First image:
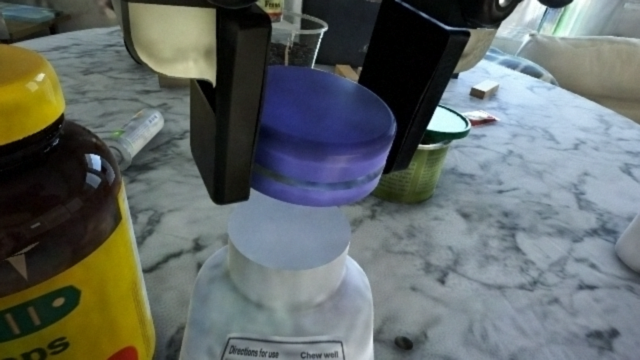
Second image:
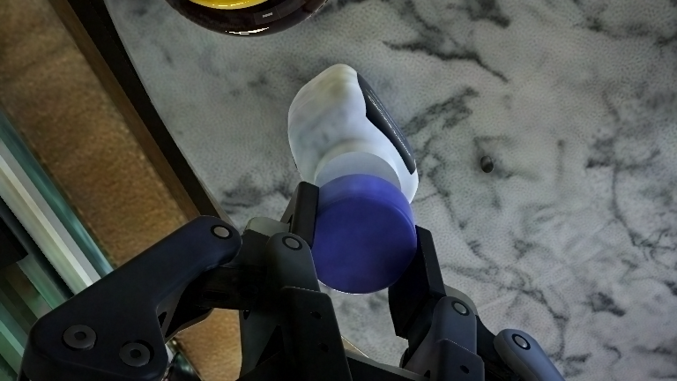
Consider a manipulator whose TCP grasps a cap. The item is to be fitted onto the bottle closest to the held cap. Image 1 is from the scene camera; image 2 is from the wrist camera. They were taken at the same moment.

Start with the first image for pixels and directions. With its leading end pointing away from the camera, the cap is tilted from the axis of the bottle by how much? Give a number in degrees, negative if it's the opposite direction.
4

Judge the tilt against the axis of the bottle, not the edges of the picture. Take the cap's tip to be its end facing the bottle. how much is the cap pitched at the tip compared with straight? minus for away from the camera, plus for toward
-4°

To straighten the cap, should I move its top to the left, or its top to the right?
Top to the left

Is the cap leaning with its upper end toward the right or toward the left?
Its upper end is leaning toward the right.

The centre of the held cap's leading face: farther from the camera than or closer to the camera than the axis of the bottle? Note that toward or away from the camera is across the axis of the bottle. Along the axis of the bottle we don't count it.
Closer

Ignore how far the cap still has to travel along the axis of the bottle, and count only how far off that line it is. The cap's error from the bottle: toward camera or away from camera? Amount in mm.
Toward camera, 1.3 mm.

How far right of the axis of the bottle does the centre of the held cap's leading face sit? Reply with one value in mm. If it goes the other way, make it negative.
1.3

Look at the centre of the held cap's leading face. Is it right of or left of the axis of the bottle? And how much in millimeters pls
1.3 mm right
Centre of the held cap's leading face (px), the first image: [302, 153]
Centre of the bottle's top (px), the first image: [290, 224]
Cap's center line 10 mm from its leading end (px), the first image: [309, 118]
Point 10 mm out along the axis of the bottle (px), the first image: [293, 196]
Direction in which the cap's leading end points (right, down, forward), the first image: [-0.20, 0.78, 0.60]
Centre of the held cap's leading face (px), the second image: [358, 224]
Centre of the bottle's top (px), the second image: [357, 194]
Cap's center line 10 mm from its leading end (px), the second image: [358, 239]
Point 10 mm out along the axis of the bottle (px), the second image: [357, 204]
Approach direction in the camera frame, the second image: [0.00, -0.36, 0.93]
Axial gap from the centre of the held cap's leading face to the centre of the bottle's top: 24.2 mm
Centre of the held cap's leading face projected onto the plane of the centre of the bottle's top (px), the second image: [356, 199]
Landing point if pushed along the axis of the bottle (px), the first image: [294, 227]
